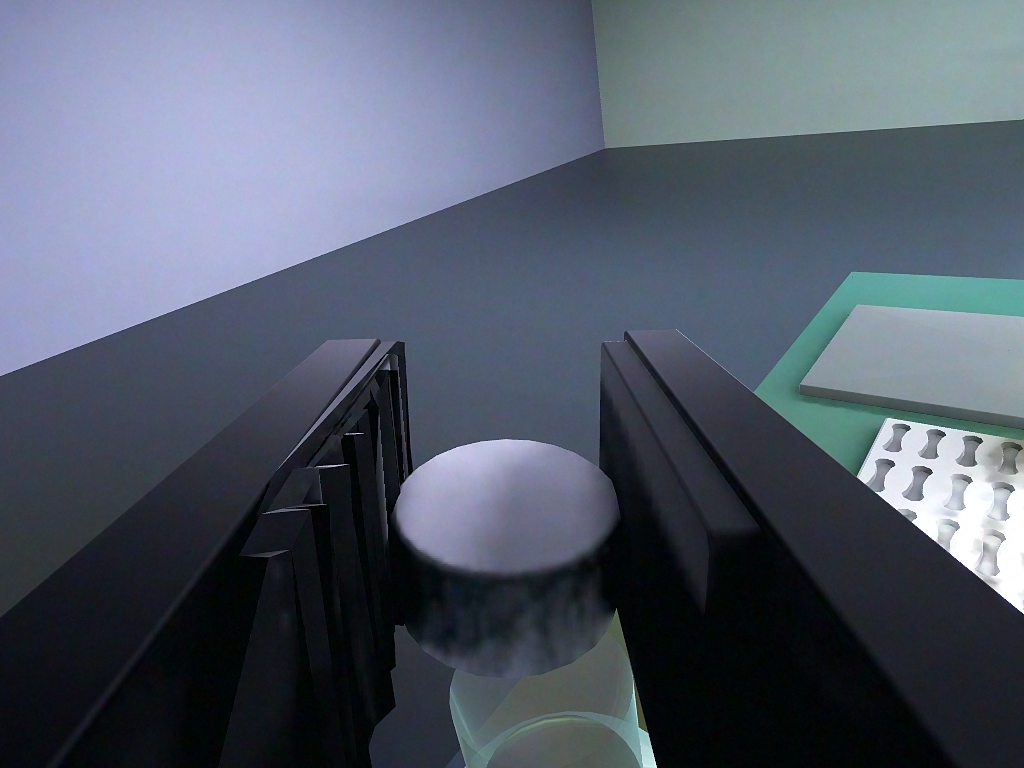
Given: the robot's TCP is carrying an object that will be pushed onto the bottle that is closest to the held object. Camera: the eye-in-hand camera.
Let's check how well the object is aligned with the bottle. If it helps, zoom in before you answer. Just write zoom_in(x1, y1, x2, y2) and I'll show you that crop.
zoom_in(290, 348, 710, 768)
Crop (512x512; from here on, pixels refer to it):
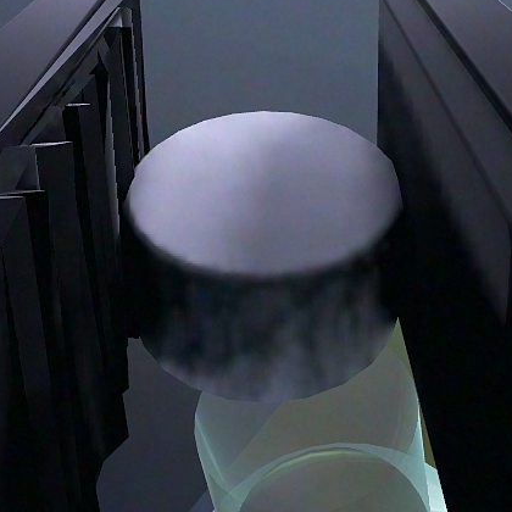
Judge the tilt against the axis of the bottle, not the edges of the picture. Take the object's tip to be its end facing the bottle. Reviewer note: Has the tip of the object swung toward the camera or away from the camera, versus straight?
The tip has swung 2° away from the camera.
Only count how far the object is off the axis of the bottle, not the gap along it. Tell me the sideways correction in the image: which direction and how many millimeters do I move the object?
Right, 1.6 mm
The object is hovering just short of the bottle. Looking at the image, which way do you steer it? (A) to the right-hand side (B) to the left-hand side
A
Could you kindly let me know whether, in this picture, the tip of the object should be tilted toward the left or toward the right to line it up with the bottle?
The tip should be tilted toward the right.
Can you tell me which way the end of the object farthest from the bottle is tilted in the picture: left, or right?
Right
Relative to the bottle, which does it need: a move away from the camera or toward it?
toward
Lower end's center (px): [266, 300]
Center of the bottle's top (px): [304, 406]
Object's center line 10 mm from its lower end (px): [264, 215]
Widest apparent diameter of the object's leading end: 264 px
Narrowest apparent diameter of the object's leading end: 194 px
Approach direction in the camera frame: [0.16, 0.89, 0.43]
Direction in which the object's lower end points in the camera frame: [0.01, 0.90, 0.44]
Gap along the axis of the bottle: 11.4 mm
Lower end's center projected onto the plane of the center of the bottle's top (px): [284, 384]
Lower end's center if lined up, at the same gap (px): [287, 320]
